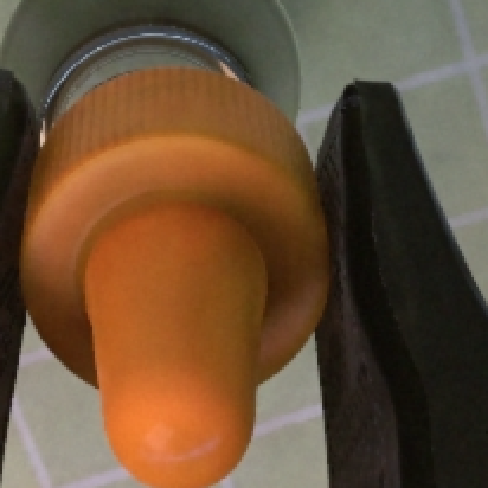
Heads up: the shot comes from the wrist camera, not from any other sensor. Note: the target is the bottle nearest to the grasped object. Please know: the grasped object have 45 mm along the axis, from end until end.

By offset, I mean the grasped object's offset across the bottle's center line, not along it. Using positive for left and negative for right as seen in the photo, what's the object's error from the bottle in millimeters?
-2.1 mm

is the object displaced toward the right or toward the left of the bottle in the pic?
toward the right

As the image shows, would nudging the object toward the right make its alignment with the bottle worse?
Yes

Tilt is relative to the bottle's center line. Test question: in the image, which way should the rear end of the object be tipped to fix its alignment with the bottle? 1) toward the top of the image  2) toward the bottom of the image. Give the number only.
1

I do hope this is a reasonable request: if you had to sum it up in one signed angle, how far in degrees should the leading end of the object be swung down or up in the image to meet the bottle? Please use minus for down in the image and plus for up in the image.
-10°
